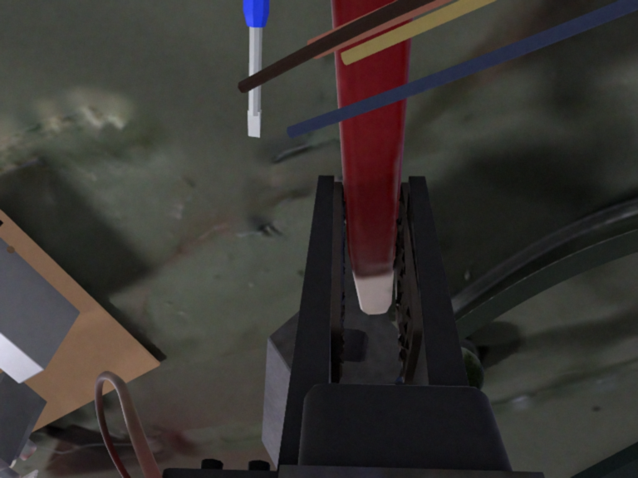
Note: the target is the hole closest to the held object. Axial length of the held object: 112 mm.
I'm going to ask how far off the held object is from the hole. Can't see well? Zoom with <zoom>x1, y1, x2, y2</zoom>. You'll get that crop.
<zoom>230, 80, 520, 370</zoom>
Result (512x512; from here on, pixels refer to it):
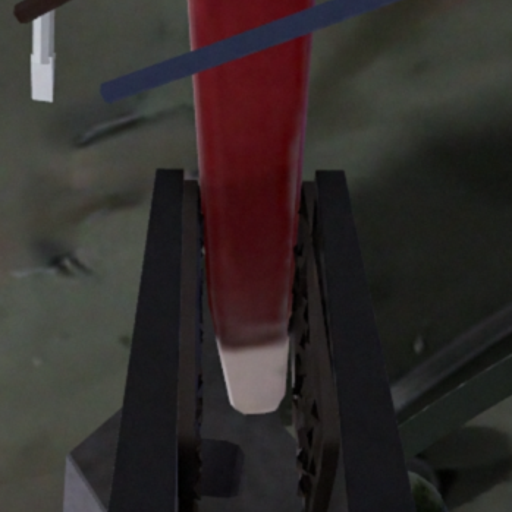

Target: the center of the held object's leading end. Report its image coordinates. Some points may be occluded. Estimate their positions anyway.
(254, 395)

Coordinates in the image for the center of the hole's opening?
(200, 465)

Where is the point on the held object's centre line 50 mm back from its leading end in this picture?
(249, 117)

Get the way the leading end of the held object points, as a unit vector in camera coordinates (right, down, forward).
[0.07, 0.84, 0.53]

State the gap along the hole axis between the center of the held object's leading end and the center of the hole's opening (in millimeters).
17.2 mm

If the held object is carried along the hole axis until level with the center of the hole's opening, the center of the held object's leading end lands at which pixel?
(241, 473)

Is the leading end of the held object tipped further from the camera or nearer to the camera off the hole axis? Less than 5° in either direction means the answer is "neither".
neither

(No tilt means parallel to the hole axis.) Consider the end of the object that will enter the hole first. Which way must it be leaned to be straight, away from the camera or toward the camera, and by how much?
Toward the camera, 2°

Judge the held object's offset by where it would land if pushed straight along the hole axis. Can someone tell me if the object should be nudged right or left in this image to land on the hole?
It should be nudged left.

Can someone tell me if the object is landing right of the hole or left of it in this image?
It's landing right of it.

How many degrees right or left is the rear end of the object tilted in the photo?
9° left.

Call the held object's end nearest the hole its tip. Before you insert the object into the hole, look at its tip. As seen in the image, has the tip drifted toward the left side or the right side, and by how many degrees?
The right side, 9 degrees
